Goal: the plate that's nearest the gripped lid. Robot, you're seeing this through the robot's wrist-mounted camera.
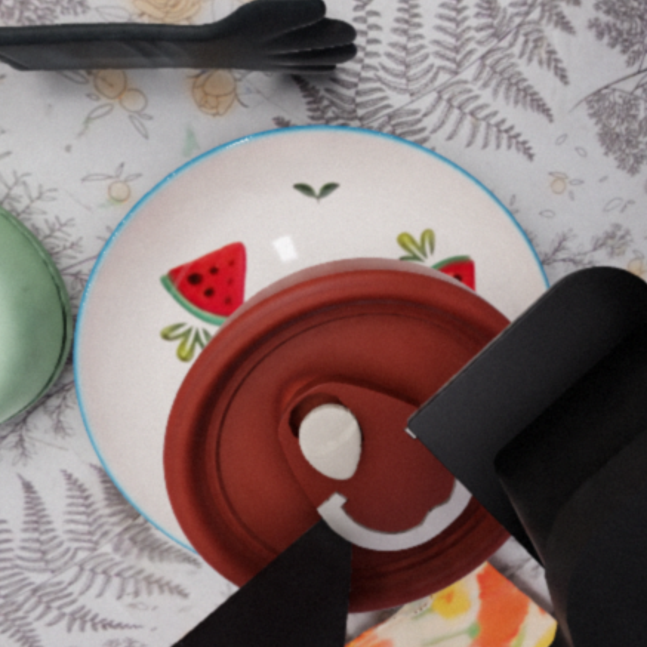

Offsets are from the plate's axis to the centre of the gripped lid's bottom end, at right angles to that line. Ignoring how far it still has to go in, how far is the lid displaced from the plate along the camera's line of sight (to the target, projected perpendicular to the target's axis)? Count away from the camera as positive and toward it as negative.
+4.8 mm

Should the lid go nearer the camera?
Yes

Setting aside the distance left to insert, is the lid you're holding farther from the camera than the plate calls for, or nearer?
Farther

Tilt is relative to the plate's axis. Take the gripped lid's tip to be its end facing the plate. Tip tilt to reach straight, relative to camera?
4° away from the camera.

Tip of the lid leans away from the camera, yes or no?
No

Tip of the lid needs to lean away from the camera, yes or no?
Yes

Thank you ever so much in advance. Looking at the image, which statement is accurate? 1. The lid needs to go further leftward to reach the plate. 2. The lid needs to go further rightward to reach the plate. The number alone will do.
1
